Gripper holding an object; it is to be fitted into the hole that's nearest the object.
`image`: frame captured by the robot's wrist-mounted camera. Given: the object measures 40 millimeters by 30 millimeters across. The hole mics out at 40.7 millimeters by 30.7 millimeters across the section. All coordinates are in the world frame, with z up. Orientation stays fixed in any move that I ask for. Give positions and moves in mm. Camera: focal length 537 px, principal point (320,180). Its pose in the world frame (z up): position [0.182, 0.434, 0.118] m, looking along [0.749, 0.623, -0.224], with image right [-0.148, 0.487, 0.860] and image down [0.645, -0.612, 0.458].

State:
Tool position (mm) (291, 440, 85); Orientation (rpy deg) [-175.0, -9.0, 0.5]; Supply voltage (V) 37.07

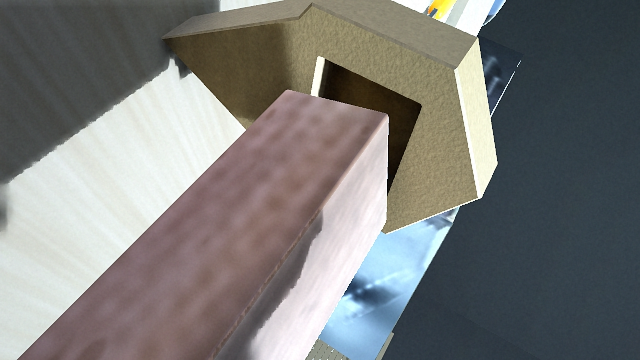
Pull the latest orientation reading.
[-175.0, -9.0, 0.5]
